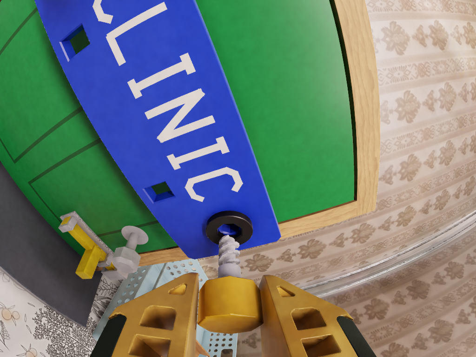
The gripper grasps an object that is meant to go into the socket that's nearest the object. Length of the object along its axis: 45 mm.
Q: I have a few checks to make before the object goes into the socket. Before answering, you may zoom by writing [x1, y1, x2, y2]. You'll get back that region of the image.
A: [170, 190, 290, 310]
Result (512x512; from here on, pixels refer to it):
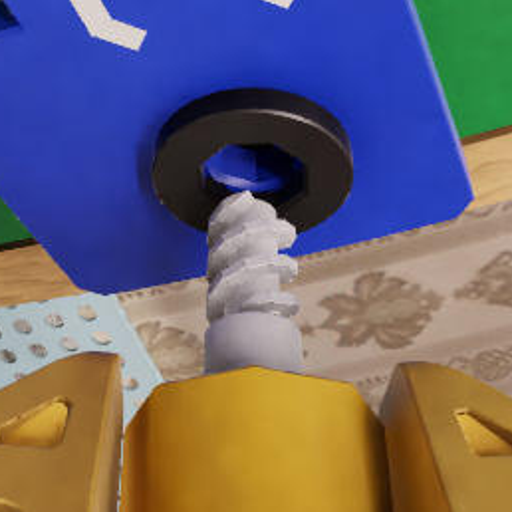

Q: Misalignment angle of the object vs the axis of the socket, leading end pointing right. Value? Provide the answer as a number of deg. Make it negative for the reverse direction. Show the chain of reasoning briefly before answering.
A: Leading end at [251, 213]
30 mm back along its center line: [254, 441]
If it were straight, that would be at [251, 441]
The difference has a component of 3.2 px right
At about 10.13 px/mm, that's 3.2 / 10.13 = 0.3 mm
Its tail end leans asin(0.3 / 30) = 1° that way, so its leading end points left
Answer: -1

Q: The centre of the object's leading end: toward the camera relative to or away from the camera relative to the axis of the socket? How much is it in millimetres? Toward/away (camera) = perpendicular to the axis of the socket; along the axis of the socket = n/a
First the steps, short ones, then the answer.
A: Leading end at [251, 213], socket at [253, 181]
Gap along the axis ≈ 2.7 mm
Pushed straight in, it lands at [251, 196]
Its miss has a component of 14.5 px away from the camera
Scale that way ≈ 5.38 px/mm
Offset = 14.5 / 5.38 = 2.7 mm
Answer: away, 2.7 mm

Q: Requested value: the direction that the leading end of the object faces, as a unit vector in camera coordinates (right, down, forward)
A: [-0.04, -0.58, 0.82]
